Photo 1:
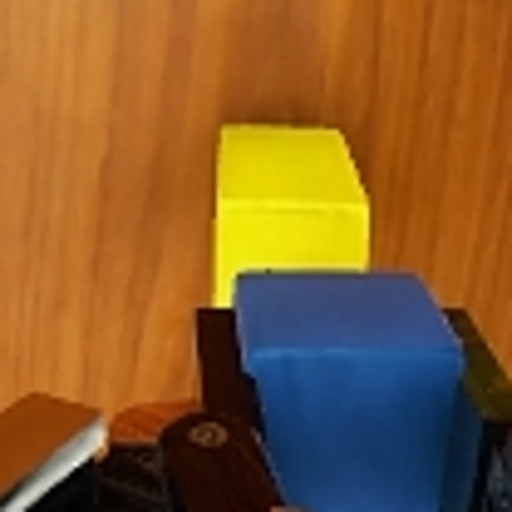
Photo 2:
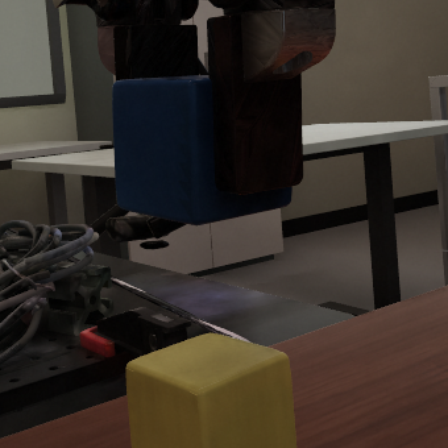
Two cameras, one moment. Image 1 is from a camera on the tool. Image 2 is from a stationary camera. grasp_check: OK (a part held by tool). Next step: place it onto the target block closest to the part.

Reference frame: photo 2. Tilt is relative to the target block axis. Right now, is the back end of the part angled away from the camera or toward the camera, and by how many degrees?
Toward the camera, 3 degrees
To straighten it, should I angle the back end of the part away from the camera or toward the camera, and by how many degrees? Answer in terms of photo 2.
Away from the camera, 3 degrees
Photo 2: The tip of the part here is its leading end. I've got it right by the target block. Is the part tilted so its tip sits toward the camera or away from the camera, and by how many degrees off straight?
Tip away from the camera, 3°
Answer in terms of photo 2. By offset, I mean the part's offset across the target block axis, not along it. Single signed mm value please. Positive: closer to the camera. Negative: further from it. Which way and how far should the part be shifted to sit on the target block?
-1.8
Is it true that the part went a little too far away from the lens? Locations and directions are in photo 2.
No
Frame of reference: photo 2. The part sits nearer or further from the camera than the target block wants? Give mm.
Nearer, 1.8 mm.
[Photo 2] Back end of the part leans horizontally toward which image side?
Right
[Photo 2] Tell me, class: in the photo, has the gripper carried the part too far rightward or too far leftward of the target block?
It has carried it too far rightward.
